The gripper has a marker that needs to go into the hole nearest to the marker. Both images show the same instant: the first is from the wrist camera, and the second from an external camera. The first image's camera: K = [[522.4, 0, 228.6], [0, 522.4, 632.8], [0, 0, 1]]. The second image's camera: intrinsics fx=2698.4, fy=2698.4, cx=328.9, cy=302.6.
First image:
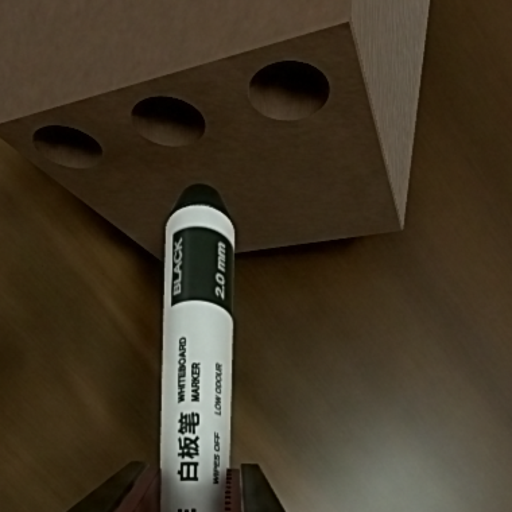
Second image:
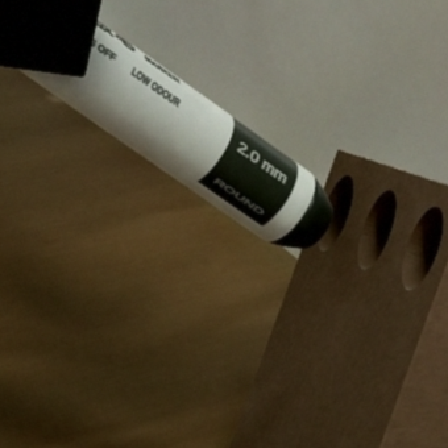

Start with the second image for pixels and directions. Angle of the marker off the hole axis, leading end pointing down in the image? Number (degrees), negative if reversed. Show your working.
Leading end at (317, 227)
50 mm back along its center line: (127, 94)
If it were straight, that would be at (90, 146)
The difference has a component of 61.7 px up in the image
At about 5.1 px/mm, that's 61.7 / 5.1 = 12.1 mm
Its tail end leans asin(12.1 / 50) = 14° that way, so its leading end points down in the image
Final answer: 14
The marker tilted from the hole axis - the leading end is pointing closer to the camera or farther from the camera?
farther
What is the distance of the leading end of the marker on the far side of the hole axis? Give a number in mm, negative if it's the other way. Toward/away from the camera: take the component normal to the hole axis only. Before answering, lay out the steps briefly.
The second image: leading end at (317, 227), hole at (376, 229)
The first image: leading end at (201, 200), hole at (168, 123)
Let g be the gap along the axis, d the offset away from the second image's camera, and s the offset downward in the second image
s ≈ 3.7 mm
In the second image it looks 11.5 mm out along the axis: 0.94 g + 0.33 d = 11.5
In the first image it looks 8.1 mm across the axis (right is positive): -0.85 d + 0.53 s = 8.1
Solving: g = 14.8 mm, d = -7.2 mm
Final answer: -7.2
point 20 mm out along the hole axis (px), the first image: (167, 223)
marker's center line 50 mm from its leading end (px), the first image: (196, 406)
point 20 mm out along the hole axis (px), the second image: (290, 198)
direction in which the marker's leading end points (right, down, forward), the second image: [0.74, 0.51, 0.45]
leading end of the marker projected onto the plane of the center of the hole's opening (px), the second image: (381, 250)
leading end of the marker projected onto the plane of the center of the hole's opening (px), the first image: (203, 125)
